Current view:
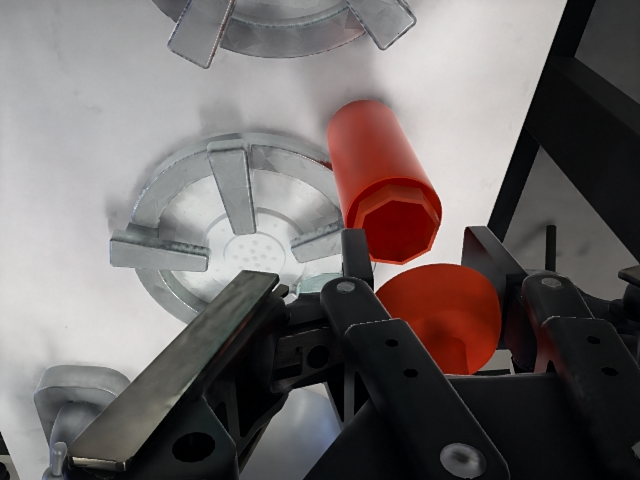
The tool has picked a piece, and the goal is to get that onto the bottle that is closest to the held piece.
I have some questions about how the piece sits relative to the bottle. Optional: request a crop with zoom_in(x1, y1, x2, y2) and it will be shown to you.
zoom_in(290, 110, 570, 390)
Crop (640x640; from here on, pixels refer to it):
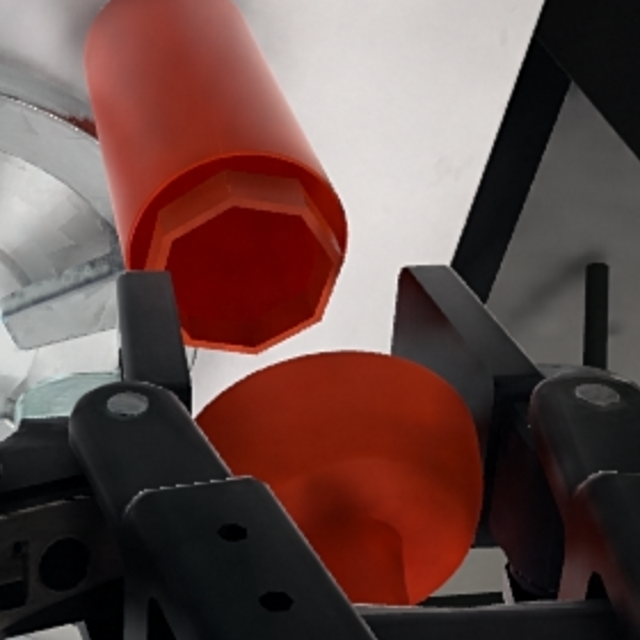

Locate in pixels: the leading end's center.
(321, 465)

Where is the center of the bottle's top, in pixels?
(244, 280)

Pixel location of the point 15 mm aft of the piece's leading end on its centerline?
(349, 565)

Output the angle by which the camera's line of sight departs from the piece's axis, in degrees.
47°

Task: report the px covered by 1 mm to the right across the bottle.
6.8

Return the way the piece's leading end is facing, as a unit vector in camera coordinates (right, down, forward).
[-0.03, -0.60, 0.80]

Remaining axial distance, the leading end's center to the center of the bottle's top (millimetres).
45.1 mm

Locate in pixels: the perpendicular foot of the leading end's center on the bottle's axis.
(299, 499)

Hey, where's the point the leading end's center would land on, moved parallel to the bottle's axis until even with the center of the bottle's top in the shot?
(260, 248)

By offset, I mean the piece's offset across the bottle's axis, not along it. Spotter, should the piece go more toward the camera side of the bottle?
No

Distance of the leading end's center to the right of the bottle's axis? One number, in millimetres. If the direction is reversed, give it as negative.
3.5
